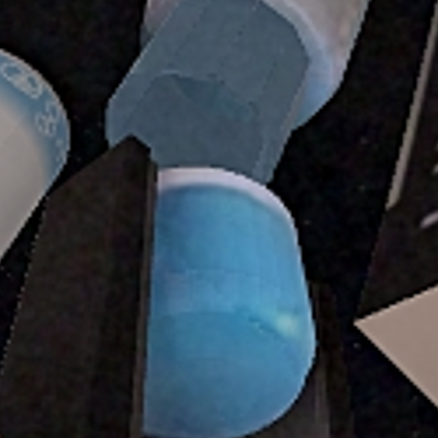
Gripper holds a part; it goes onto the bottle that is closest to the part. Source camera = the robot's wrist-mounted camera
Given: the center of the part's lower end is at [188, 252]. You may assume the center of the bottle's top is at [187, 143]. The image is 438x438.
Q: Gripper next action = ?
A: Swing the part's back end 20° to the left and 9° away from the viewer, pivoting on its leading end. Shift the part 9.2 mm to the left and 9.3 mm toward the viewer. Then guide it straight on.

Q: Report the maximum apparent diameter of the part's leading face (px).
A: 216 px

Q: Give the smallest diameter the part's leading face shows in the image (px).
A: 157 px

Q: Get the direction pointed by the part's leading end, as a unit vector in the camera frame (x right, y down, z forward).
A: [-0.02, -0.55, 0.83]

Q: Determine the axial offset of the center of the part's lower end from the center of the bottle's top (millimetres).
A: 15.3 mm

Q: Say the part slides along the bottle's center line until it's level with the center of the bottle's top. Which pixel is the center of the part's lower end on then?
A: [214, 198]

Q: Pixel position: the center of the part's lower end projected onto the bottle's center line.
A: [158, 195]
